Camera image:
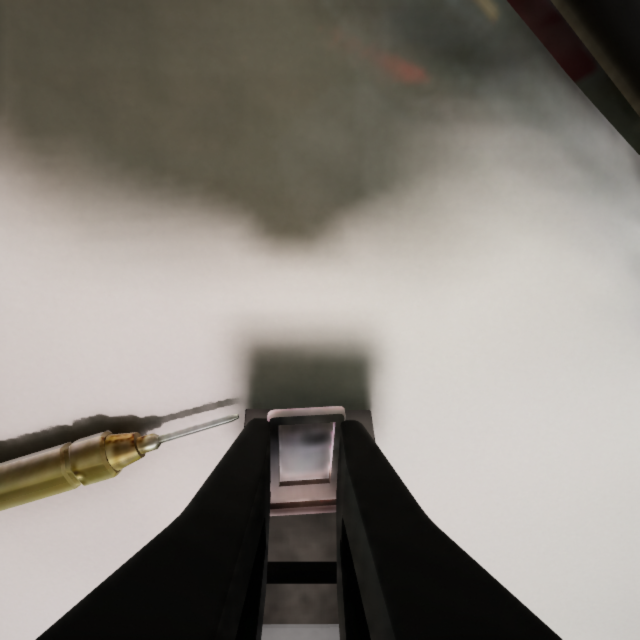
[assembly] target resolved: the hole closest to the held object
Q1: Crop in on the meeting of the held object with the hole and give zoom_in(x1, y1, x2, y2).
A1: zoom_in(130, 320, 450, 640)
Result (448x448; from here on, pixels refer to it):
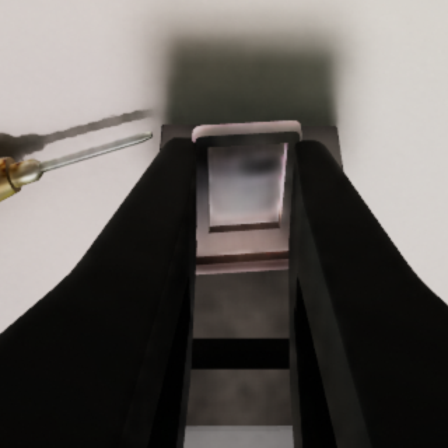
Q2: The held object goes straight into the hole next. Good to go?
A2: Not yet. Tilt the held object's tail end 3.3° right, pivoting on its leading end. Roll it 2.2° clockwise, as seen from its tail end. Shift the held object 2.0 mm right and 3.0 mm away from the camera. Then slide it straight in.
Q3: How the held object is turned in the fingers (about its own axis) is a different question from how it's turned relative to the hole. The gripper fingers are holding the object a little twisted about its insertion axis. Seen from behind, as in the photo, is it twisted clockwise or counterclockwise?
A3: Counterclockwise
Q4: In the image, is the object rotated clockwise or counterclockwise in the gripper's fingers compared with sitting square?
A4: counterclockwise
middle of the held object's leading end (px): x=242, y=264
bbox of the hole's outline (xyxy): [185, 338, 324, 369]
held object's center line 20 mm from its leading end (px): x=236, y=135
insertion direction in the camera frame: [-0.04, 0.85, 0.53]
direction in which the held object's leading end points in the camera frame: [0.02, 0.83, 0.55]
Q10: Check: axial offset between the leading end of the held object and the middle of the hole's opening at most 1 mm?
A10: no
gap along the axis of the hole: 19.0 mm
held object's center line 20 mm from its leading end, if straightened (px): x=247, y=131
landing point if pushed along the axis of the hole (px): x=238, y=372
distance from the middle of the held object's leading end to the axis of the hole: 3.6 mm
